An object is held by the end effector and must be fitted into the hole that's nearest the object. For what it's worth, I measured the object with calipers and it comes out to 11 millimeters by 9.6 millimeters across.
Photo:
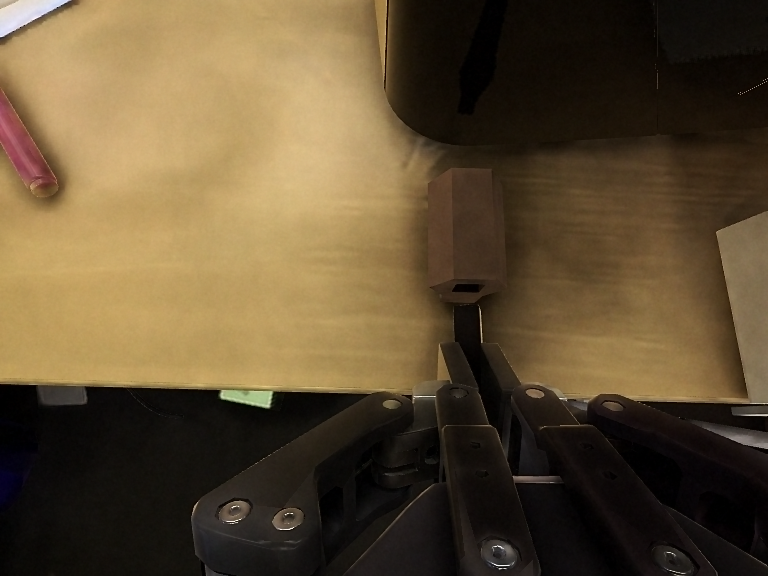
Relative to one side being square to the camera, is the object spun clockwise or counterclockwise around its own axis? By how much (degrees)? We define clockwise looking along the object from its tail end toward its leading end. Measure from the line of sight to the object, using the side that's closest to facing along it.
5 degrees counterclockwise
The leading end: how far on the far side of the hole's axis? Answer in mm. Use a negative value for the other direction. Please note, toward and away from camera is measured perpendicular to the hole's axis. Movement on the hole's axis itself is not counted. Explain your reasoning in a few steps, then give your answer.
Leading end at (467, 307), hole at (467, 288)
Gap along the axis ≈ 7.3 mm
Pushed straight in, it lands at (466, 288)
Its miss has a component of 0.1 px closer to the camera
Scale that way ≈ 0.66 px/mm
Offset = 0.1 / 0.66 = 0.2 mm
Final answer: -0.2
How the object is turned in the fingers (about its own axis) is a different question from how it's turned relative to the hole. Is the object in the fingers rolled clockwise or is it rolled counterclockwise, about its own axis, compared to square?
Counterclockwise
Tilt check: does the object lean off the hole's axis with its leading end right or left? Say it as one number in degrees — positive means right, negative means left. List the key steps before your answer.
Leading end at (467, 307)
20 mm back along its center line: (469, 360)
If it were straight, that would be at (468, 360)
The difference has a component of 1.1 px right
At about 2.78 px/mm, that's 1.1 / 2.78 = 0.4 mm
Its tail end leans asin(0.4 / 20) = 1° that way, so its leading end points left
Final answer: -1
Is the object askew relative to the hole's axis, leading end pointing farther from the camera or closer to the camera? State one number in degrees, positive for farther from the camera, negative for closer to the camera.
-1
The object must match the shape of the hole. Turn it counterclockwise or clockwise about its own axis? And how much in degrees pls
16 degrees clockwise
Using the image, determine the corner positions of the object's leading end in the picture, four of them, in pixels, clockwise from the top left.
(452, 304), (479, 303), (480, 309), (455, 310)
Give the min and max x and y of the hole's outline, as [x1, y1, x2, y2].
[451, 283, 485, 292]
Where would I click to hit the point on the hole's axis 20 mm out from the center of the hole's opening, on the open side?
(469, 340)
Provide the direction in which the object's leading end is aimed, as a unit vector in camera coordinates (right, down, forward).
[0.00, -0.97, 0.25]
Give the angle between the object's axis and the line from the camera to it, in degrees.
78
